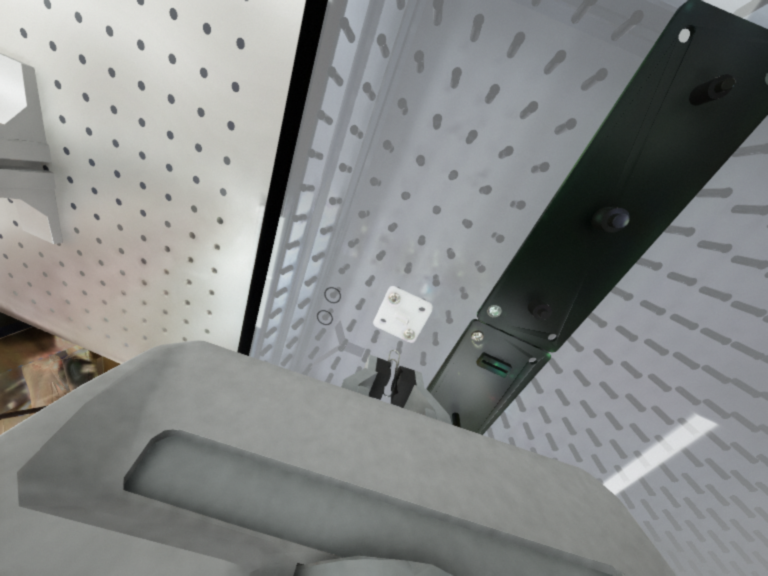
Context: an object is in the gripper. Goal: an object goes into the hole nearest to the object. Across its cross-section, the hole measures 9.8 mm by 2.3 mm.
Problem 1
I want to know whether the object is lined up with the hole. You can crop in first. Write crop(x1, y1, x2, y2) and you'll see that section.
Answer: crop(340, 290, 440, 390)
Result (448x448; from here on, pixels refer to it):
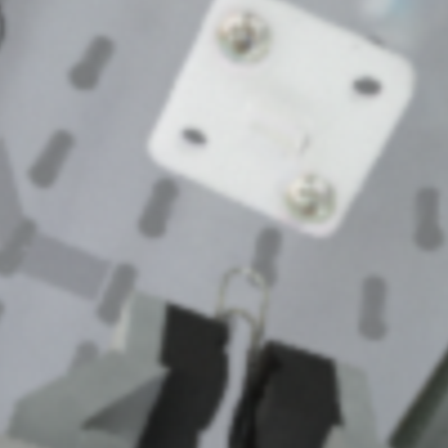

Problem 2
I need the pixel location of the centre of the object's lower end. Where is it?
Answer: (248, 269)

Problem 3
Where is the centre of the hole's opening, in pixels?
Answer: (274, 135)

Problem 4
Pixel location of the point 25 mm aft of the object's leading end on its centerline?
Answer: (223, 414)

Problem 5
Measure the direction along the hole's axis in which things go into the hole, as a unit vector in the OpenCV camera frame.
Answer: [0.18, -0.35, 0.92]

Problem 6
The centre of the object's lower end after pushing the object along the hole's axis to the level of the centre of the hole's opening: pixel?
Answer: (272, 164)

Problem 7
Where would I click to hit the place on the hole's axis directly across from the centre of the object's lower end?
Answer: (250, 235)

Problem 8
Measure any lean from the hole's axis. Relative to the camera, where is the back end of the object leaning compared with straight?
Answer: Away from the camera

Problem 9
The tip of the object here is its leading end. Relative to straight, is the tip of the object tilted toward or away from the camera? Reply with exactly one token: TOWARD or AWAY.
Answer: TOWARD

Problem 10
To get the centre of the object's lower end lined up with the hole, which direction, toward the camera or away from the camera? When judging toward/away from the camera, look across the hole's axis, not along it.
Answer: toward

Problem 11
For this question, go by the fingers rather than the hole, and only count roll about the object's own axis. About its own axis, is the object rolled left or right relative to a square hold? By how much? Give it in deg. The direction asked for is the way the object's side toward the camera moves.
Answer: Hard to tell from this view: probably between 12° left and 17° right. I'd look again from closer, or from another side.

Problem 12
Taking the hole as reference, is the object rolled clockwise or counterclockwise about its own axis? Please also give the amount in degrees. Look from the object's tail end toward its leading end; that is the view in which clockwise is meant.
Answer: Hard to tell from this view: probably between 17° clockwise and 12° counterclockwise. A closer look or another angle would help.
